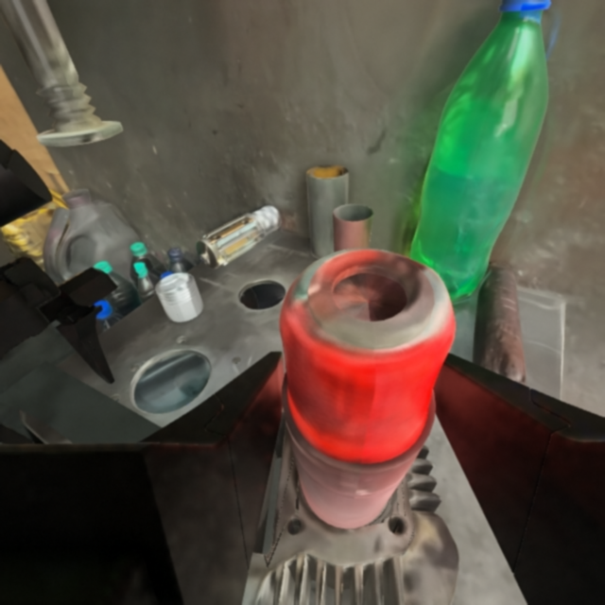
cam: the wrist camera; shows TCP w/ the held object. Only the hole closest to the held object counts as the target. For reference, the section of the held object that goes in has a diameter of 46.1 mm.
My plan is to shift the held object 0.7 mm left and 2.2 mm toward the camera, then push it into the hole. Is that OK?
Not yet. That move goes the wrong way. Tilt the held object's rear end 6° away from the camera, pivoting on its leading end. Move the held object 0.7 mm left and 2.2 mm away from the camera. Then push it straight in.
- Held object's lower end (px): (344, 476)
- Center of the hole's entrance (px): (342, 476)
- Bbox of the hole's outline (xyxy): [299, 434, 386, 526]
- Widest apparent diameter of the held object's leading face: 98 px
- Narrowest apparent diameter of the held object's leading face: 86 px
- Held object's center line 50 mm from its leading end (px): (349, 442)
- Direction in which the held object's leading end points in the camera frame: [0.06, 0.68, 0.73]
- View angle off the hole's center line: 20°
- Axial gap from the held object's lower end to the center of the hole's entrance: 6.2 mm
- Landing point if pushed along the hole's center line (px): (344, 480)
